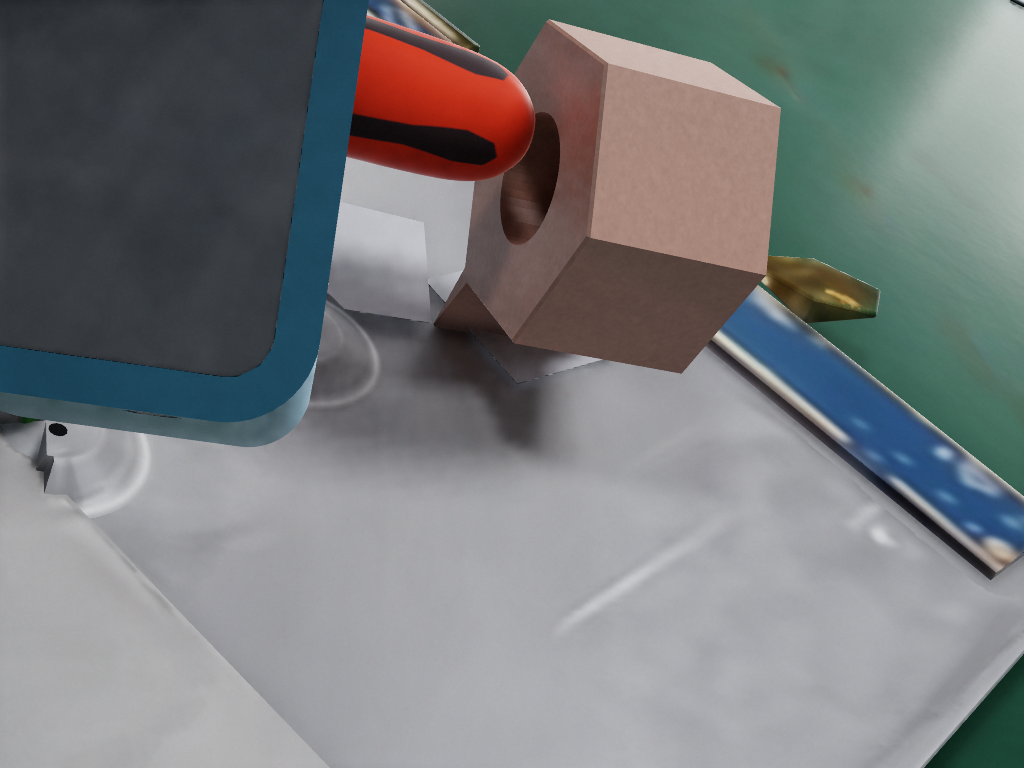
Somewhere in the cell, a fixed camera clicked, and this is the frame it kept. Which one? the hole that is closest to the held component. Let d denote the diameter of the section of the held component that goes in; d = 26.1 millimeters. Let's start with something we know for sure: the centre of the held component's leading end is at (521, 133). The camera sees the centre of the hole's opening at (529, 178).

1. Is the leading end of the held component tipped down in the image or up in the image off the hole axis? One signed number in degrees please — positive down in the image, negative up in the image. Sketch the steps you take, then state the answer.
Leading end at (521, 133)
30 mm back along its center line: (386, 95)
If it were straight, that would be at (380, 100)
The difference has a component of 5.9 px up in the image
At about 5.34 px/mm, that's 5.9 / 5.34 = 1.1 mm
Its rear end leans asin(1.1 / 30) = 2° that way, so its leading end points down in the image
Final answer: 2
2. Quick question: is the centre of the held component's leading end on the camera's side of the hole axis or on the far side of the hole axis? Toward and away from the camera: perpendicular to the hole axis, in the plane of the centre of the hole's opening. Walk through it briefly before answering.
Leading end at (521, 133), hole at (529, 178)
Gap along the axis ≈ 4.2 mm
Pushed straight in, it lands at (540, 138)
Its miss has a component of 2.5 px towards the camera
Scale that way ≈ 1.99 px/mm
Offset = 2.5 / 1.99 = 1.3 mm
Final answer: camera's side
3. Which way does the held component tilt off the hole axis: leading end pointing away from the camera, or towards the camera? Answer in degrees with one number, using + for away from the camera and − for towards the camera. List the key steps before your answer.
Leading end at (521, 133)
30 mm back along its center line: (386, 95)
If it were straight, that would be at (380, 100)
The difference has a component of 4.7 px towards the camera
At about 1.65 px/mm, that's 4.7 / 1.65 = 2.8 mm
Its rear end leans asin(2.8 / 30) = 5° that way, so its leading end points away from the camera
Final answer: 5
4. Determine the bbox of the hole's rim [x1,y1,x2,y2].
[500, 112, 560, 245]
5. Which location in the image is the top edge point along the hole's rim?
(544, 111)
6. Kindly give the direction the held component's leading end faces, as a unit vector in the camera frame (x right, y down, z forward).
[0.85, 0.17, 0.50]
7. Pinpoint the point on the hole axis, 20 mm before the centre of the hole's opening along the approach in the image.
(437, 157)
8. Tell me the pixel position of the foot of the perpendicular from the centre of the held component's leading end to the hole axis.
(510, 174)
